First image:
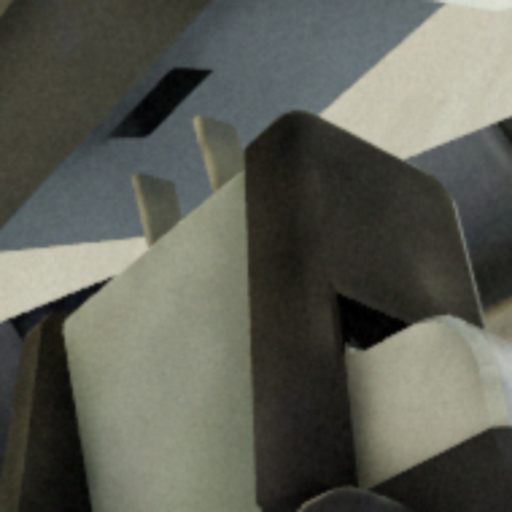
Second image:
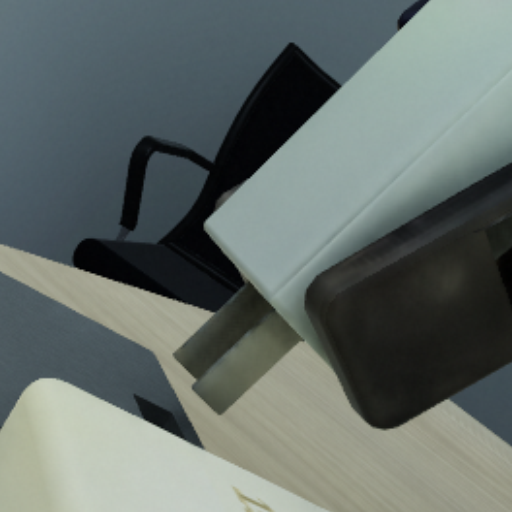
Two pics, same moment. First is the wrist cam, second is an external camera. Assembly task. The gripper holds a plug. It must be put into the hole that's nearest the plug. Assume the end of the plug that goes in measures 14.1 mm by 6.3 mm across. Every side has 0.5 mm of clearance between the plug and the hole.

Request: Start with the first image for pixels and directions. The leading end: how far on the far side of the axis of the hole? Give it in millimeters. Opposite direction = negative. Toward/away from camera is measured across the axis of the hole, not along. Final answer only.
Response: -0.9
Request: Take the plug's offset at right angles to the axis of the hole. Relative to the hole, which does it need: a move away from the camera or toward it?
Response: away
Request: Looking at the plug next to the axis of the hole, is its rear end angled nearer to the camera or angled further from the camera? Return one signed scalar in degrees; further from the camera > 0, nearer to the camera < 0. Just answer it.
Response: -11
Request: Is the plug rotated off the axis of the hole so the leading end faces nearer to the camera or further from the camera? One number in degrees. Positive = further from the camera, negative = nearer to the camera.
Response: 11
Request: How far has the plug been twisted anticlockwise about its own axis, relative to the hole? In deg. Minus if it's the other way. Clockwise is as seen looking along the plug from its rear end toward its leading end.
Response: -1
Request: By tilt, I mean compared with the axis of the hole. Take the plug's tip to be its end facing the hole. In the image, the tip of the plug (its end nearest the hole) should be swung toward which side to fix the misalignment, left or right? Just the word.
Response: left
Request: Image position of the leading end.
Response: [182, 150]
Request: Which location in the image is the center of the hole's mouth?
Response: [159, 104]
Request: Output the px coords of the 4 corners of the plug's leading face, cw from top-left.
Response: [129, 176], [198, 112], [236, 124], [167, 185]
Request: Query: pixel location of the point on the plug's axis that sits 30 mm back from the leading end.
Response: [242, 382]
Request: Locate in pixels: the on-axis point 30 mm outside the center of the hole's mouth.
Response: [264, 315]
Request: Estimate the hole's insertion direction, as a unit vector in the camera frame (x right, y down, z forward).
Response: [-0.40, -0.79, 0.45]
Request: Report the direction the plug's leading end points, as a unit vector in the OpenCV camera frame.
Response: [-0.20, -0.76, 0.61]
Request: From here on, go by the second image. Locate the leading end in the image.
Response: [194, 385]
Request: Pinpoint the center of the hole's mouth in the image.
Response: [162, 424]
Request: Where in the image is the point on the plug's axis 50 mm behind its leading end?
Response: [463, 131]
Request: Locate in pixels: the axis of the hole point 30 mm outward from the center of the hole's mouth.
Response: [277, 247]
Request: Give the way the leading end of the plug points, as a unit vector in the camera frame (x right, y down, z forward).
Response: [-0.72, 0.67, 0.19]
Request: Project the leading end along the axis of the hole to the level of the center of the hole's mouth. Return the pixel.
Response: [167, 427]
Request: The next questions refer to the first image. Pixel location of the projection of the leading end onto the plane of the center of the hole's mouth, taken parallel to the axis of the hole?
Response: [157, 101]
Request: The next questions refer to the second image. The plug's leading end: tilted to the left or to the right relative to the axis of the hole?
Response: left
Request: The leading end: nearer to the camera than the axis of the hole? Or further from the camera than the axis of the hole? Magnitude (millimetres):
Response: nearer, 0.3 mm
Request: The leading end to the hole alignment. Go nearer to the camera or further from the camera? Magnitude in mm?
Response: further, 0.3 mm
